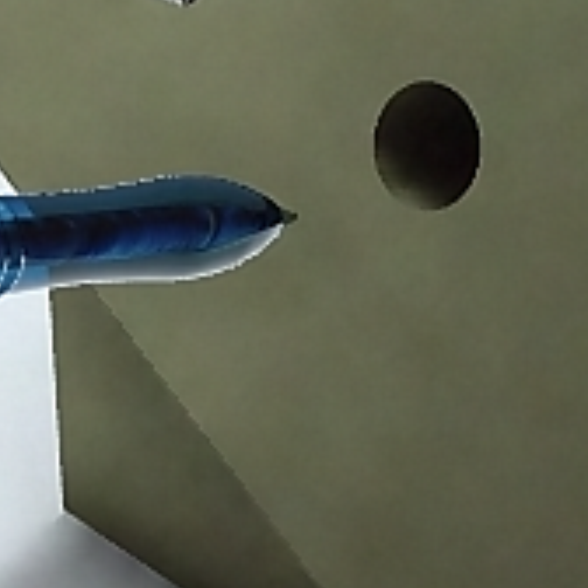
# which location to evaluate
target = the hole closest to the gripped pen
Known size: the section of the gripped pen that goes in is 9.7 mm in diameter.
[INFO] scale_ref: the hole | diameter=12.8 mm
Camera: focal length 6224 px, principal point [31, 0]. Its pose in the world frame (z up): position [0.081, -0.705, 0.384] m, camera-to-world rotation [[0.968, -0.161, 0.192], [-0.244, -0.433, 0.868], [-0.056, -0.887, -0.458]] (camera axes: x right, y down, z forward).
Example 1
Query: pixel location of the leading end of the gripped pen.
[296, 216]
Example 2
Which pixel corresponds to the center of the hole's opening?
[426, 146]
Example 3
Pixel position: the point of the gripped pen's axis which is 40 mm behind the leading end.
[55, 239]
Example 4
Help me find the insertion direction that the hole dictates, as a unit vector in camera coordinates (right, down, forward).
[0.62, 0.00, 0.78]
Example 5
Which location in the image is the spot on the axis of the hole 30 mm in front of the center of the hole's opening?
[245, 150]
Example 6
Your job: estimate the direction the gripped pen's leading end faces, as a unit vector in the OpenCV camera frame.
[0.58, -0.02, 0.81]
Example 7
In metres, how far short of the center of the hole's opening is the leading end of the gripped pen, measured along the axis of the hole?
0.0188 m
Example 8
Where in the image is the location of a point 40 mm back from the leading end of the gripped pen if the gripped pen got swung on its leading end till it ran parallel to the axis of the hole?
[37, 226]
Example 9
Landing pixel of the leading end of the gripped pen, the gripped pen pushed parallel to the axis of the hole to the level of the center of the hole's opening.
[408, 212]
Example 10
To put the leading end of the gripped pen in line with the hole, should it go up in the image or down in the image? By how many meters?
up, 0.0064 m
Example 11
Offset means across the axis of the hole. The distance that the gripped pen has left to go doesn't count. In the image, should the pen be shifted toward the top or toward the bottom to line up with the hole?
Toward the top
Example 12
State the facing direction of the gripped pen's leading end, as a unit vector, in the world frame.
[0.72, 0.58, -0.38]
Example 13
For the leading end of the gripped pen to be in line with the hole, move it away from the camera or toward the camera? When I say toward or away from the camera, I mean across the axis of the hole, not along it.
toward
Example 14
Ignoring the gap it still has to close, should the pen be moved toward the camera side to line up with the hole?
Yes
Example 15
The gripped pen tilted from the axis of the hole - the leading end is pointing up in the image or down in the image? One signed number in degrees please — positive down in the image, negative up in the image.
-2
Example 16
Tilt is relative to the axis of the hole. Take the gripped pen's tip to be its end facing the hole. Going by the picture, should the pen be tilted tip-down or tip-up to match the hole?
tip-down
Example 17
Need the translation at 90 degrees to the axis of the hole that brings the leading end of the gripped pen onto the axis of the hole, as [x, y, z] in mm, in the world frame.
[2.4, 1.3, 6.2]
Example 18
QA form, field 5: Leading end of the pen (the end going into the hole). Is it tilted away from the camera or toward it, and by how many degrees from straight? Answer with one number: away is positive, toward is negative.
3°
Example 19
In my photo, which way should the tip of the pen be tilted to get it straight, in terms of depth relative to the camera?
Toward the camera
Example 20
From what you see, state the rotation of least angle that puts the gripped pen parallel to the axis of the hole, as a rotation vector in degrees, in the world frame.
[-2, 0, -3]
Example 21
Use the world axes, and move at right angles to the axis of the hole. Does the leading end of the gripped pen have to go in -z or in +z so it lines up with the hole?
+z
